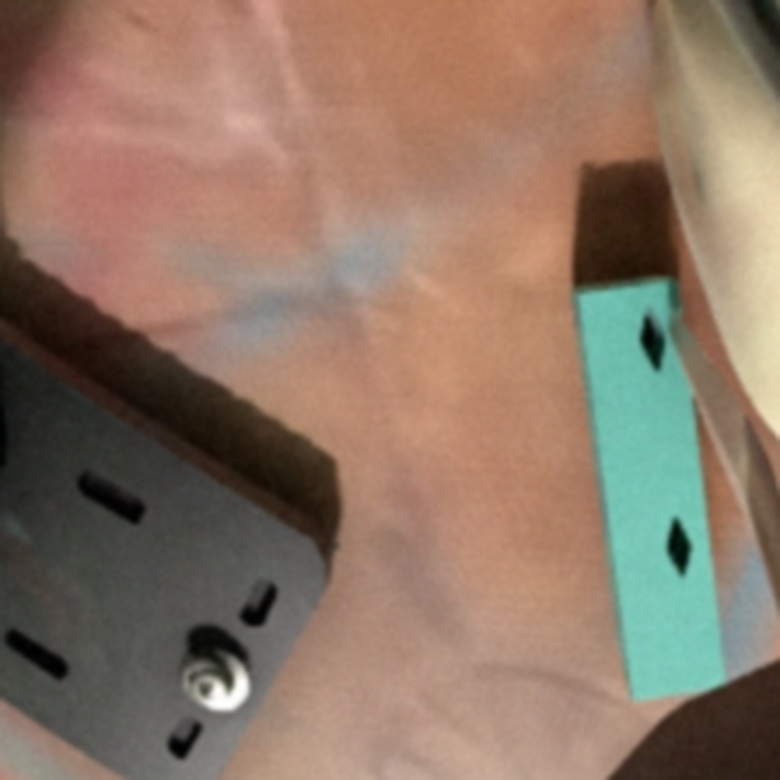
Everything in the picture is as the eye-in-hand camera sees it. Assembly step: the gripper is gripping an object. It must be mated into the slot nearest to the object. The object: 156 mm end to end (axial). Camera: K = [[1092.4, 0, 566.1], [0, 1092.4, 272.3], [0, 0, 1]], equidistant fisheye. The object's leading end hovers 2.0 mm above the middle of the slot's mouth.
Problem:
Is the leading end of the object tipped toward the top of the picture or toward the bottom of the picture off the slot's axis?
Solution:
up
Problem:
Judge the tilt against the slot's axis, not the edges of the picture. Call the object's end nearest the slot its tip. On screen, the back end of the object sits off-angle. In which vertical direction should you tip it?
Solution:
Up
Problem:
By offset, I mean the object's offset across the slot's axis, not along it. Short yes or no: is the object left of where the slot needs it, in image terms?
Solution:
No
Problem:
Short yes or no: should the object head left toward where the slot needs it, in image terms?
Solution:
Yes
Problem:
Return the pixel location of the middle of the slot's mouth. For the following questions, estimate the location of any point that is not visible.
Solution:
[652, 339]
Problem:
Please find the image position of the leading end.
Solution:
[674, 328]
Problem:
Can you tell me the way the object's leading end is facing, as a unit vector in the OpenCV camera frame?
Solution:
[0.04, -0.09, 0.99]
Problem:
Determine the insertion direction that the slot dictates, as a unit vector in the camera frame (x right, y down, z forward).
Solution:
[-0.04, -0.01, 1.00]
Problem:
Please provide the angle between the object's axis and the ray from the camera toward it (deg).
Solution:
9°
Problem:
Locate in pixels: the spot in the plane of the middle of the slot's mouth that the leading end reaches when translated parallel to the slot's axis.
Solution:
[673, 328]
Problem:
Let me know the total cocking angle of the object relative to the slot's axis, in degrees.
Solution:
6°
